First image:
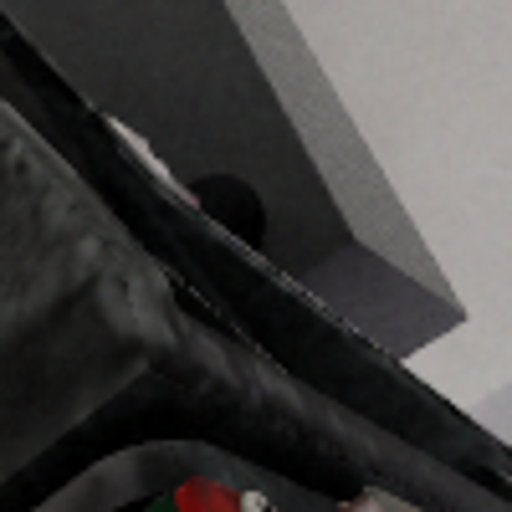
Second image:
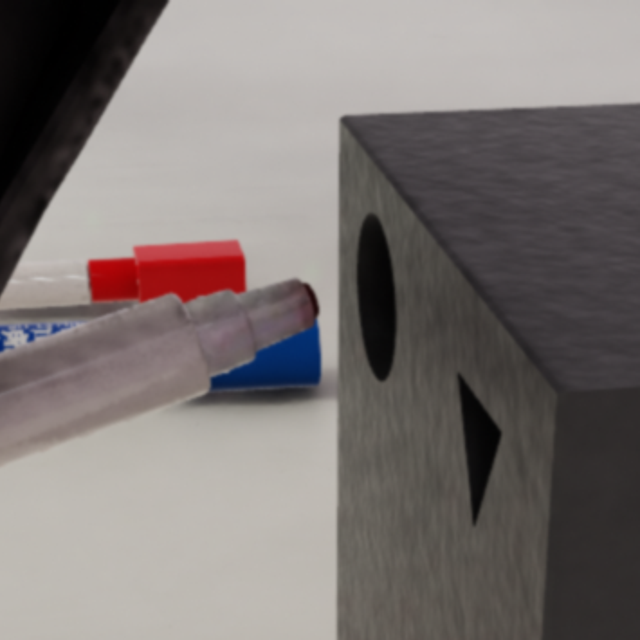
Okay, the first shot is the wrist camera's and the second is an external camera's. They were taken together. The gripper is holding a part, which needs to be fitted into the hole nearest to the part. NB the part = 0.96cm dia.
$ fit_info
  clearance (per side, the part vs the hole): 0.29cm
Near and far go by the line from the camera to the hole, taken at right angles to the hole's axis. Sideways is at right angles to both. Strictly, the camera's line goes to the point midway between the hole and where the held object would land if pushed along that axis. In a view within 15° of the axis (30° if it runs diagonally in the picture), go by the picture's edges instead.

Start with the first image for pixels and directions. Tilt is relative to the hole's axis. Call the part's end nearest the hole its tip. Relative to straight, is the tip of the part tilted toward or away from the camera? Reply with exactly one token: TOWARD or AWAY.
TOWARD

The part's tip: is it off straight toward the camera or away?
Toward, by 15°.

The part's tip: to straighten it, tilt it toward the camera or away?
Away, by 15°.
